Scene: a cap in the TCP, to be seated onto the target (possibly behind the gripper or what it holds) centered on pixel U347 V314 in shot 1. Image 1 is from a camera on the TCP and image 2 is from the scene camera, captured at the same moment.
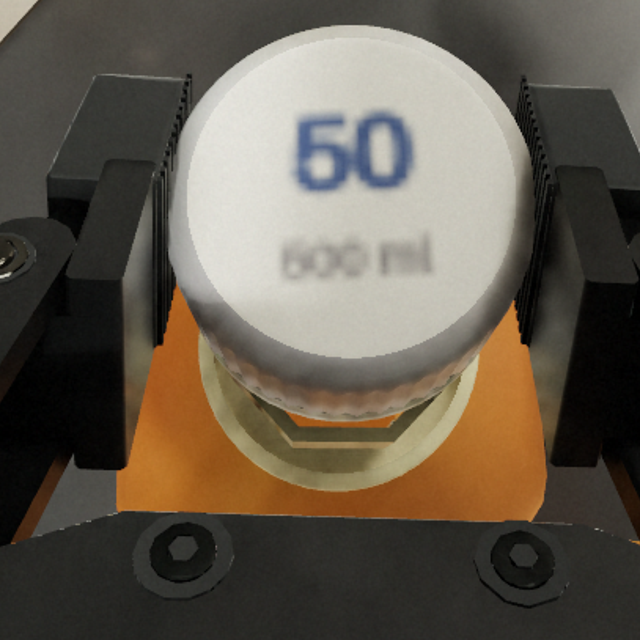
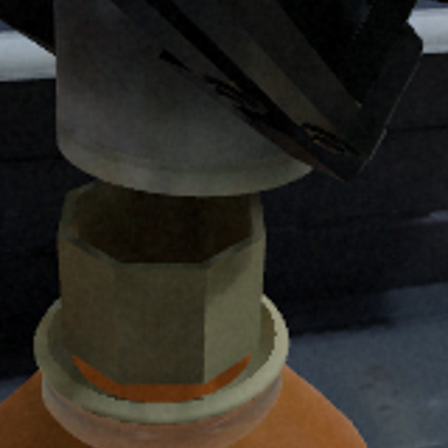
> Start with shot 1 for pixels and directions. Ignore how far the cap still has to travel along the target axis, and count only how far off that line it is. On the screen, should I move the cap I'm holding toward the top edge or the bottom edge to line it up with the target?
bottom

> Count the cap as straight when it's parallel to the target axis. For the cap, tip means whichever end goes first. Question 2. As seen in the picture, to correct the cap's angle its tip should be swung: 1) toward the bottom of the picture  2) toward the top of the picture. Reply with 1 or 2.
2
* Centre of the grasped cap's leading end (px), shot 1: (348, 249)
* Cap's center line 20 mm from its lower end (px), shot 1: (353, 189)
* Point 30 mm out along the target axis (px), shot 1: (361, 260)
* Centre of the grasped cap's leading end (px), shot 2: (191, 140)
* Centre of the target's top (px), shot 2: (163, 214)
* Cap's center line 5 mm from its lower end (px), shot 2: (193, 102)
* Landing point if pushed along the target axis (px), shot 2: (190, 199)
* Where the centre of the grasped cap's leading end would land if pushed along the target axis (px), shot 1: (345, 265)
